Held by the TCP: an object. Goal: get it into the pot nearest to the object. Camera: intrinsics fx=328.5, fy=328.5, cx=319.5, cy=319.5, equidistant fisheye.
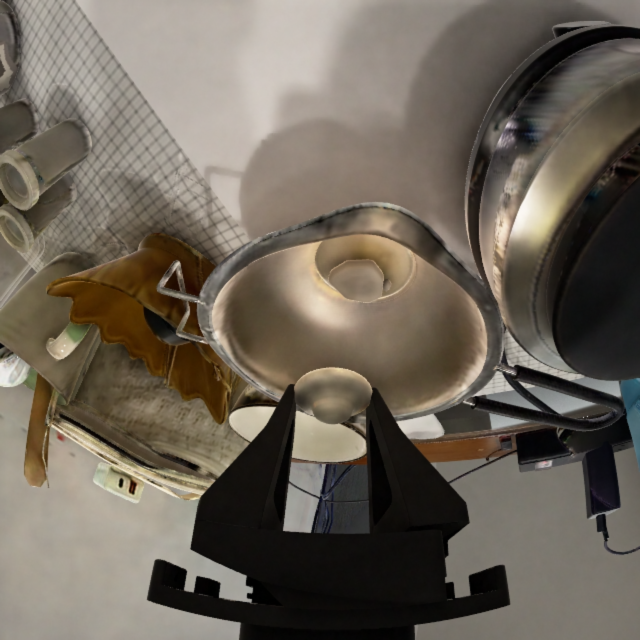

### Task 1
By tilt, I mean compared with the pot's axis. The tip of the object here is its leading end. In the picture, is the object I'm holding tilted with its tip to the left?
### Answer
Yes

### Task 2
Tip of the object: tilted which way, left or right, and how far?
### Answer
8.3° to the left

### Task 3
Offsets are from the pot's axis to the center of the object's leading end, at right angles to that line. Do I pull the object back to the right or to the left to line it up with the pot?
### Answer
right

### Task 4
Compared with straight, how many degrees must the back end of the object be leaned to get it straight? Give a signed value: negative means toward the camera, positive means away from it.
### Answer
+7.5°

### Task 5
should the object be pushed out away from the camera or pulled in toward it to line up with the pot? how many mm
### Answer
pulled in toward the camera, 22.4 mm

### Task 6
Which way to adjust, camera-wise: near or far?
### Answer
Near.

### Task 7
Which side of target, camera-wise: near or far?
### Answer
Far.
